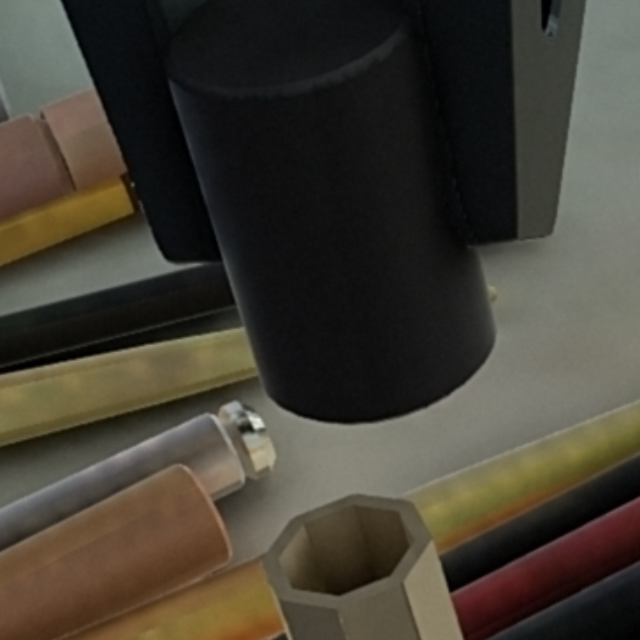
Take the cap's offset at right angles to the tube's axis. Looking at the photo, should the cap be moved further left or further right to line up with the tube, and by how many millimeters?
Further left, 7 mm
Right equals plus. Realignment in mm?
-7 mm
